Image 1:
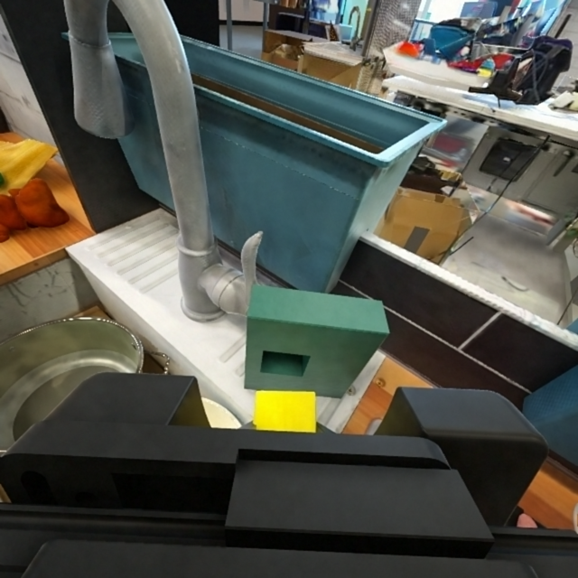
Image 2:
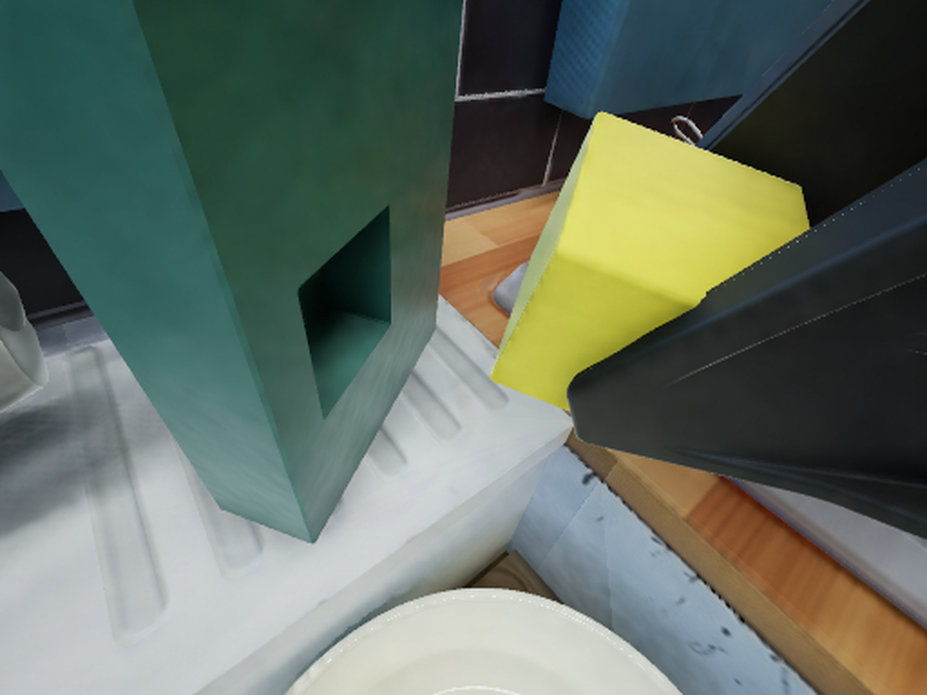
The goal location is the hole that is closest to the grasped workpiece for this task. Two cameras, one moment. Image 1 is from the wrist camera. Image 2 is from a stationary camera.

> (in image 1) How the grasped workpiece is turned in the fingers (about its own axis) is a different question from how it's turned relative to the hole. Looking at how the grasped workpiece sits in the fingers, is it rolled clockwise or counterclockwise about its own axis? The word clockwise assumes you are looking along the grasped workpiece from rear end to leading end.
Counterclockwise

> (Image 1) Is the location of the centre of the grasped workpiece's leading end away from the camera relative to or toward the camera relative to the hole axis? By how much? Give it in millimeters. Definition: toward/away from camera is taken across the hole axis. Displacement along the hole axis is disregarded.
Toward, 19.5 mm

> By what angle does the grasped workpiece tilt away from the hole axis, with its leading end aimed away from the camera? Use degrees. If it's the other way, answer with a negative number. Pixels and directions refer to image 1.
-9

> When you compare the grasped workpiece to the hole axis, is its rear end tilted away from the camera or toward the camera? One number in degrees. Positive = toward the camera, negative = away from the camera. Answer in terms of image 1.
-9

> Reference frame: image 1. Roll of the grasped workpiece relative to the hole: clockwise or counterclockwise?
Counterclockwise

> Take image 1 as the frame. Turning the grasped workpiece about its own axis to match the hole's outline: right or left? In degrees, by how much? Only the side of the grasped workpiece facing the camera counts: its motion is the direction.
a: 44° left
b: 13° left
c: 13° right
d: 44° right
c

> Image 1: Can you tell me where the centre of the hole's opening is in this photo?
[284, 364]

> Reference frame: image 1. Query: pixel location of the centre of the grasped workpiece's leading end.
[288, 398]

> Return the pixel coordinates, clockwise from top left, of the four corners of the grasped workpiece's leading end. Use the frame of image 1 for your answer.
[256, 390], [314, 391], [316, 404], [265, 403]

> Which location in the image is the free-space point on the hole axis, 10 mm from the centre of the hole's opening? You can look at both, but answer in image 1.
[283, 378]

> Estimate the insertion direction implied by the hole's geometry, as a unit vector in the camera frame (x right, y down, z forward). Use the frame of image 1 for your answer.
[0.05, -0.73, 0.68]

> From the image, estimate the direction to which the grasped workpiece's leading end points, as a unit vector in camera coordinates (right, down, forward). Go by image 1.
[0.04, -0.82, 0.57]

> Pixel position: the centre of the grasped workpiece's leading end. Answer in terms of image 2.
[539, 254]

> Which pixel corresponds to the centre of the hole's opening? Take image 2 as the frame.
[356, 311]

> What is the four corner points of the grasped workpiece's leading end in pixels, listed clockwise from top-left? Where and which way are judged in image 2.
[598, 108], [556, 249], [487, 381], [530, 257]

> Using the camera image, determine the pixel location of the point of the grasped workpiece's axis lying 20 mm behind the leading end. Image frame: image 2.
[668, 304]

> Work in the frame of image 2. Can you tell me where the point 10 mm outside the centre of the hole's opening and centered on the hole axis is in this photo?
[406, 326]

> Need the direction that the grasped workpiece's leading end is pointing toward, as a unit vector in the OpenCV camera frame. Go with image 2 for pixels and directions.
[-0.93, -0.36, 0.02]

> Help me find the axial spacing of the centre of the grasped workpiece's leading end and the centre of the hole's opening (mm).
29.7 mm

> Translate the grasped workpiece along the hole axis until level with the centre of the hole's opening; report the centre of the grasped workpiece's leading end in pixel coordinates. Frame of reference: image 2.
[352, 207]

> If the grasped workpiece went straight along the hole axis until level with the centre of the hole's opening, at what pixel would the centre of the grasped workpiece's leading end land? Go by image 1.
[290, 349]

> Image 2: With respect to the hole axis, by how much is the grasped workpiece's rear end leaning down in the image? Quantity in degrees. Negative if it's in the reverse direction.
6

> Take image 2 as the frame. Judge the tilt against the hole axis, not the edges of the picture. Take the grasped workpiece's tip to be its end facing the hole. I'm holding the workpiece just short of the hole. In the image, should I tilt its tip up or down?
Down

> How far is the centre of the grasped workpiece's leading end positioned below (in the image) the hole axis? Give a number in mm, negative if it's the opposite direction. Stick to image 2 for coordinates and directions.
-16.8

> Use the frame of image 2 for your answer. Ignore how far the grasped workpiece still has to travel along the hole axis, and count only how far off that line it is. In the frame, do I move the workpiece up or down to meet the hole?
down
